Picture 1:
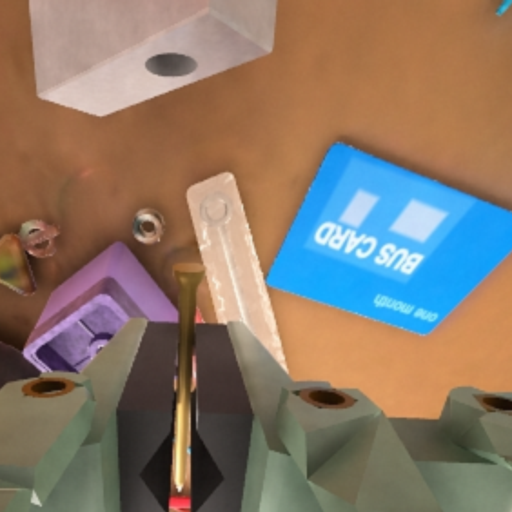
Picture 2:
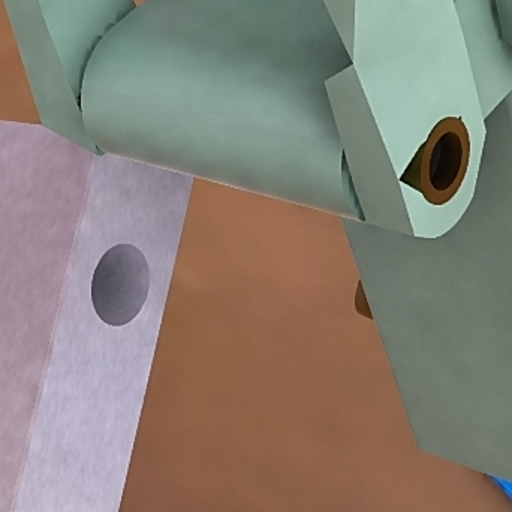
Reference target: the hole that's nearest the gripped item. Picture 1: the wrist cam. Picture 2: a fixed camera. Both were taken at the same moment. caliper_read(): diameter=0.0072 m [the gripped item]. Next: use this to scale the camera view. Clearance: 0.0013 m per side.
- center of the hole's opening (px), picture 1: x=171, y=65
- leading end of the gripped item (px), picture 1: x=189, y=267
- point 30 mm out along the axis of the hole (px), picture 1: x=169, y=241
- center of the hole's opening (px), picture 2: x=120, y=284
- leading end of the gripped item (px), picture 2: x=373, y=283
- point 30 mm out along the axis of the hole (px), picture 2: x=320, y=324
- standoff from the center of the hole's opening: 35 mm
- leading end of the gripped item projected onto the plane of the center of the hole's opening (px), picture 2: x=135, y=242
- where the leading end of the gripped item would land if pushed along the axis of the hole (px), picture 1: x=195, y=58
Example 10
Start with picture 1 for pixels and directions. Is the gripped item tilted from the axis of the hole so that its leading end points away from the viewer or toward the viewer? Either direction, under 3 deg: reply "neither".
toward
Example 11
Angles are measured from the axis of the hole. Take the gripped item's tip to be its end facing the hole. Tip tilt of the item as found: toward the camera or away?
As found, the tip is tilted 16° toward the camera.
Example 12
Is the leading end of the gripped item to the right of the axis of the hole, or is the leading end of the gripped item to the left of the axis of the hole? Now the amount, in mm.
4 mm right
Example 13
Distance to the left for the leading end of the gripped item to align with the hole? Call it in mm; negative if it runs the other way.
4
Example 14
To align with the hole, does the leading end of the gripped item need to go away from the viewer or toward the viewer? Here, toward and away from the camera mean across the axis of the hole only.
away
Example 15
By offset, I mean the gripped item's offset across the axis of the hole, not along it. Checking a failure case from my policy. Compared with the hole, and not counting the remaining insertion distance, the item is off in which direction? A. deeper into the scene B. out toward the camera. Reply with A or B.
B
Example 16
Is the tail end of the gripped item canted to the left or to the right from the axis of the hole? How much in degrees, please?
1 deg left
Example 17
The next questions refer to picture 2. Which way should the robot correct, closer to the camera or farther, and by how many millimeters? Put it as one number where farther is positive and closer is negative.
-1 mm
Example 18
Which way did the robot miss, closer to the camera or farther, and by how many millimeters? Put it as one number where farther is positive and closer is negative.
+1 mm
